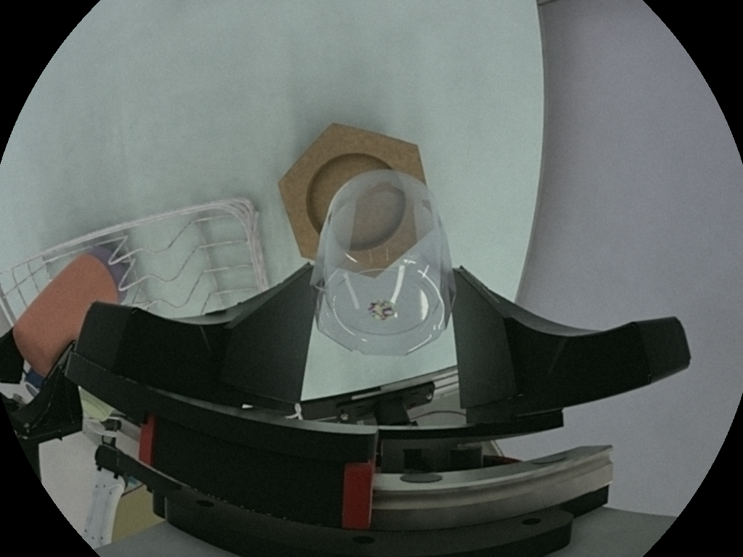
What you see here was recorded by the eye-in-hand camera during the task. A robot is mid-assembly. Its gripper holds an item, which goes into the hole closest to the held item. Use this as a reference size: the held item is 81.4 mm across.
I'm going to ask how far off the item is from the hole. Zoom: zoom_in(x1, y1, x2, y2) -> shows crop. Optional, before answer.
zoom_in(230, 70, 540, 380)
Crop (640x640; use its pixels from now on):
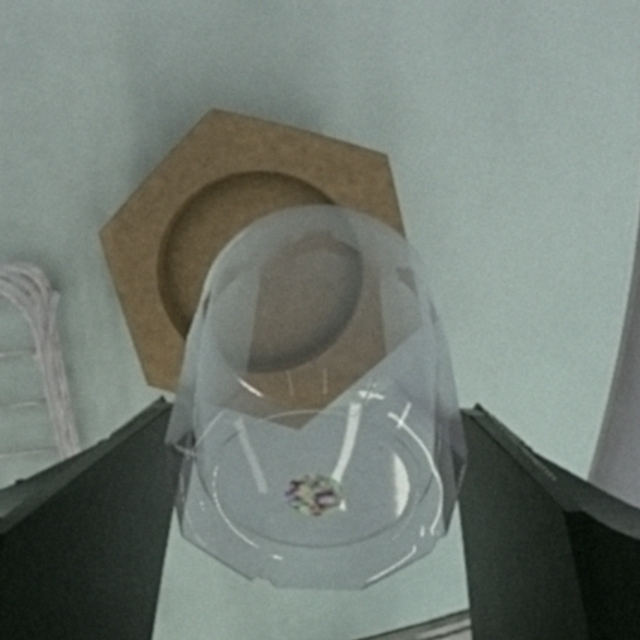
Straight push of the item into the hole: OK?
Not yet. Swing the item's tail end 13 degrees toward the top of the picture, pivoting on its leading end. Shift the item 26.6 mm to the left and 9.3 mm toward the top of the picture. Then guide it straight in.
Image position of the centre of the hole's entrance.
(257, 274)
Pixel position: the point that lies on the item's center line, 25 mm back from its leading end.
(318, 352)
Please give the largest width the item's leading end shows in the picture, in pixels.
232 px
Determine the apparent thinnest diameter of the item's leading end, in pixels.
207 px
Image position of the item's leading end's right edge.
(435, 320)
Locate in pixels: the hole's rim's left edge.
(156, 276)
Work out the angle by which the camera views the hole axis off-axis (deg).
12 degrees
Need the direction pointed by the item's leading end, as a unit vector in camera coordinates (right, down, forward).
[0.06, -0.61, 0.79]
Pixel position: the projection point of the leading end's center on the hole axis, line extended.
(242, 289)
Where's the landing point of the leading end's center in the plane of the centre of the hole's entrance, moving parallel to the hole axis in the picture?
(322, 297)
